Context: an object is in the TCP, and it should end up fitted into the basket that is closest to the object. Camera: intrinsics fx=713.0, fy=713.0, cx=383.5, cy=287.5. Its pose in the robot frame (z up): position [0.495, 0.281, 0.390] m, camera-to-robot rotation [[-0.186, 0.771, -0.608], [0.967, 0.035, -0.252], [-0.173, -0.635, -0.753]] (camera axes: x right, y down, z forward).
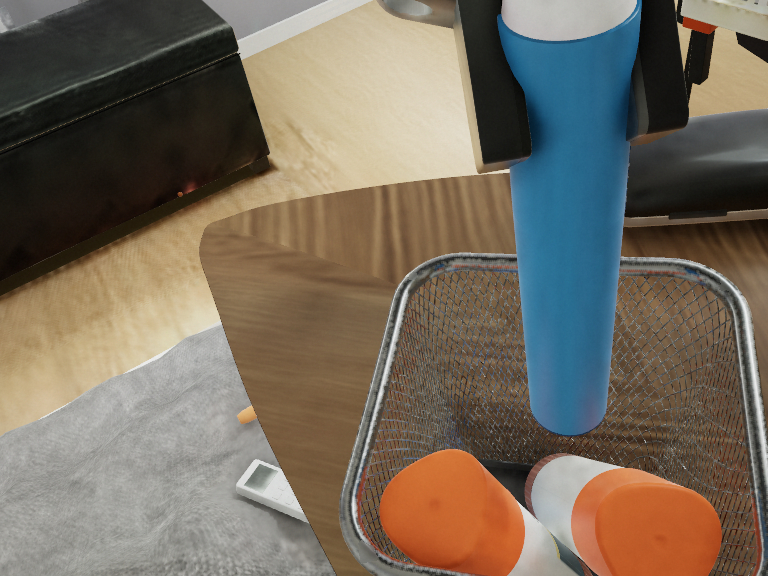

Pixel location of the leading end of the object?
(567, 403)
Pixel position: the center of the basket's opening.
(552, 399)
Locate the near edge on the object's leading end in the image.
(567, 436)
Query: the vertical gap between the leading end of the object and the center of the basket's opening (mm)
12.1 mm
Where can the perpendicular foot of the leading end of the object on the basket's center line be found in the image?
(552, 373)
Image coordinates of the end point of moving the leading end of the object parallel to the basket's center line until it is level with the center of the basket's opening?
(566, 429)
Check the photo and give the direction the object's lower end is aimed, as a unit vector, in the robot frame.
[0.02, 0.02, -1.00]
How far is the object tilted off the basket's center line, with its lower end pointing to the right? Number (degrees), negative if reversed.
1
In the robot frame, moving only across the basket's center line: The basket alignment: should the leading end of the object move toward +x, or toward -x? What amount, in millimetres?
-x, 7.9 mm
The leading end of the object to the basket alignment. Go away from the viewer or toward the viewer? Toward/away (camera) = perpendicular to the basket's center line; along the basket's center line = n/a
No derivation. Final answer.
away
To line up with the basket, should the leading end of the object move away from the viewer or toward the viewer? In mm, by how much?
away, 8.0 mm
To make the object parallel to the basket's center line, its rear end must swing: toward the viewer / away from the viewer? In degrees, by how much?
toward, 1°
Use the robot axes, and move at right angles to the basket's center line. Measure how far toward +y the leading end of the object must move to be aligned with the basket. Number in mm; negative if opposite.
-3.8
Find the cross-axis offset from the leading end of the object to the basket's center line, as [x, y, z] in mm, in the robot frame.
[-7.9, -3.8, 0.0]
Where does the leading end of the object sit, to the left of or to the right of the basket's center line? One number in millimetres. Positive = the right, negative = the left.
3.6
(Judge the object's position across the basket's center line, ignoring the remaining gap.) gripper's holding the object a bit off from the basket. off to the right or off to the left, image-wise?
to the right
